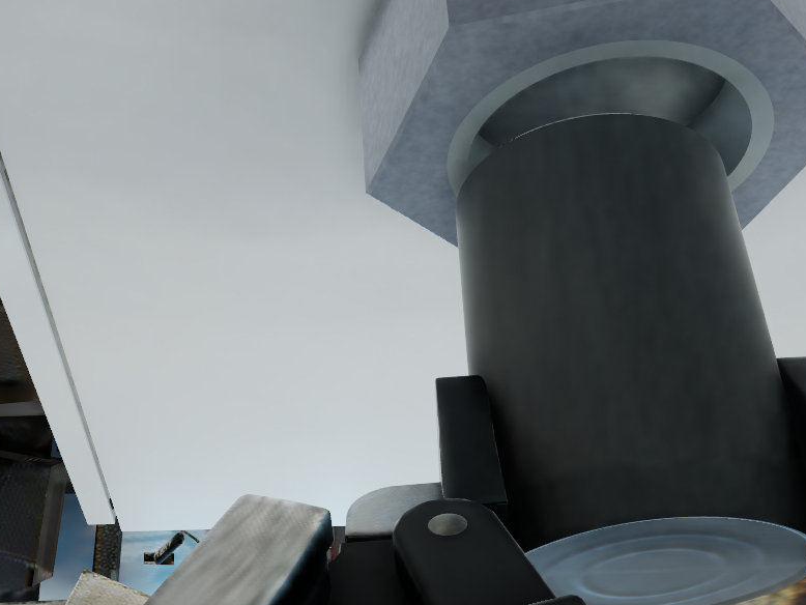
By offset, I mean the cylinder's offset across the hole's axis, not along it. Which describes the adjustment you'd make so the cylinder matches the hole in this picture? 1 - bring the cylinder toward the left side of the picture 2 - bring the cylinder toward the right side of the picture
2
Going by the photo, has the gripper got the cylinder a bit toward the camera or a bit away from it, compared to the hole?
A bit away from the camera, 5 mm.
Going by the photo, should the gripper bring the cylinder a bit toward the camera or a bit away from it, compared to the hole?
A bit toward the camera, 5 mm.
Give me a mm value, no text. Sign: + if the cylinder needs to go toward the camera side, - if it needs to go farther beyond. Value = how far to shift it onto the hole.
5
